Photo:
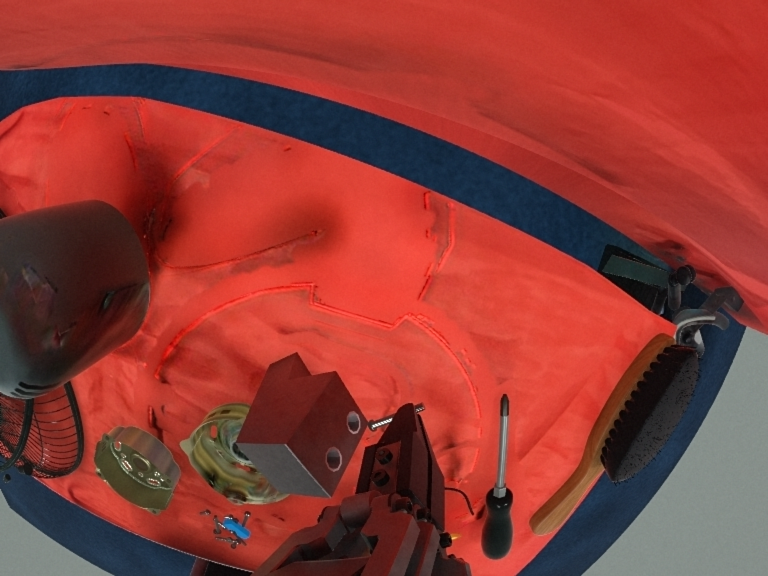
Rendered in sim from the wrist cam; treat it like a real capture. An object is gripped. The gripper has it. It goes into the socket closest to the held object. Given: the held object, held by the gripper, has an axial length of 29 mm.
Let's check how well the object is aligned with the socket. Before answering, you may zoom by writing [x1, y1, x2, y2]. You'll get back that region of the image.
[330, 370, 430, 470]
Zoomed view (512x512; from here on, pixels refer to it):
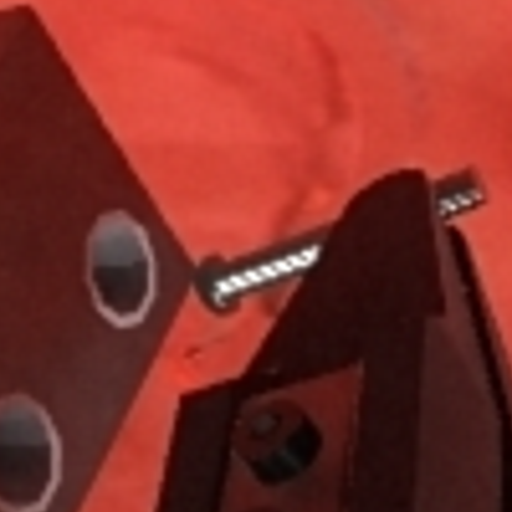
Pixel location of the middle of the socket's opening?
(121, 268)
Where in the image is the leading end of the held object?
(202, 290)
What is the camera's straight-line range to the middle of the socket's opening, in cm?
17.4 cm
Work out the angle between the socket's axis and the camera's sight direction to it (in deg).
54
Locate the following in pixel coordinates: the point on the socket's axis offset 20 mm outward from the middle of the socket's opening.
(298, 249)
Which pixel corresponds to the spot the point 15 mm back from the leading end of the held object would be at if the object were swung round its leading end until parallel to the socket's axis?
(341, 275)
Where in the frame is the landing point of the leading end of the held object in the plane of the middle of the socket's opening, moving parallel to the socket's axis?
(124, 298)
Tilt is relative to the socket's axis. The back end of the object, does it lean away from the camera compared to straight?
Yes
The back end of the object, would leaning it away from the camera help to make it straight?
No
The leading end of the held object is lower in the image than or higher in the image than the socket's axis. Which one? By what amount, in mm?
2.9 mm lower
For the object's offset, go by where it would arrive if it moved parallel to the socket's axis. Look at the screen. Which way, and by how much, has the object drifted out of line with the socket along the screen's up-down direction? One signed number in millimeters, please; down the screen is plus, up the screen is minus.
+2.9 mm
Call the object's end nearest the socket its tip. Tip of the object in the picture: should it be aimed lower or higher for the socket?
higher
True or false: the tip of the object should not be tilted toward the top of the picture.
False
